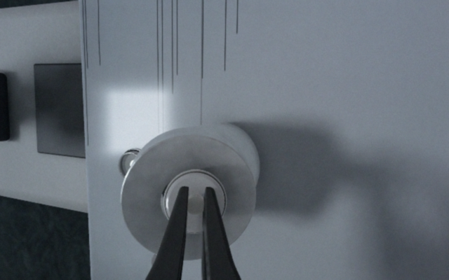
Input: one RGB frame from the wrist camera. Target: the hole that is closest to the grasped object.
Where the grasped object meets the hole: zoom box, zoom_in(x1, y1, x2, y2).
zoom_in(150, 140, 270, 260)
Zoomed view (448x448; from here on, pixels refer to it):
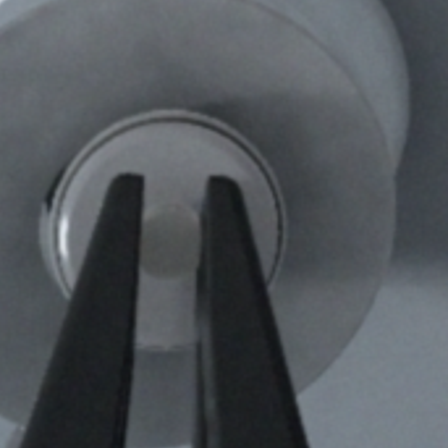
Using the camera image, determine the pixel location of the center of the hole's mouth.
[152, 229]
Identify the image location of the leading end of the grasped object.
[168, 224]
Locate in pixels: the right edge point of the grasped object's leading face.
[281, 207]
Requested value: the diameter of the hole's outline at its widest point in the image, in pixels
223 px
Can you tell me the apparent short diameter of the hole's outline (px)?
203 px
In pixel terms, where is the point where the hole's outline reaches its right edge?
[260, 212]
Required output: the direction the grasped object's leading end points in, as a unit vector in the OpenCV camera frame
[-0.11, 0.07, 0.99]
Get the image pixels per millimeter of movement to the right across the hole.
7.4
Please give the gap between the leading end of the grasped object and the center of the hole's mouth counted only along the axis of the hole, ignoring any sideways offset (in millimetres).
7.7 mm
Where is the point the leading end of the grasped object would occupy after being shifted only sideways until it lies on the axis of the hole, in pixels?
[155, 254]
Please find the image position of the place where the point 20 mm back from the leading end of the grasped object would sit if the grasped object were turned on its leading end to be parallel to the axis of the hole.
[179, 300]
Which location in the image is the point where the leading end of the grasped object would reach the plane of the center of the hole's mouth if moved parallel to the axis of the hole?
[165, 201]
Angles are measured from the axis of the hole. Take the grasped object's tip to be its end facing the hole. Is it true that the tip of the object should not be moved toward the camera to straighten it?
No
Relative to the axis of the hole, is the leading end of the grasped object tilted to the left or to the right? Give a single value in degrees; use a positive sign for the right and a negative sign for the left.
1
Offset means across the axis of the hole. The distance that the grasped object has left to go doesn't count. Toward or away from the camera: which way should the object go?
Away from the camera
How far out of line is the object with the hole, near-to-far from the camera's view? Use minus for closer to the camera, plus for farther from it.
-3.7 mm
